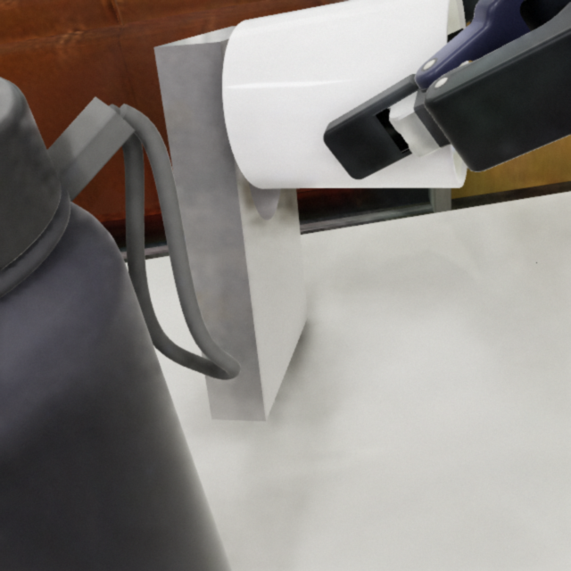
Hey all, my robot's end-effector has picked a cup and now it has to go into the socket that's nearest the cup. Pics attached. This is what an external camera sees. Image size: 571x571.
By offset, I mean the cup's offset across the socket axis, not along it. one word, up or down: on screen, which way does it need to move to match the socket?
down
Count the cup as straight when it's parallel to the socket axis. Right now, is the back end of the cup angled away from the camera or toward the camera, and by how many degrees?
Toward the camera, 7.0 degrees
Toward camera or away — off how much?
37 mm toward the camera.
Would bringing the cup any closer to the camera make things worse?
Yes
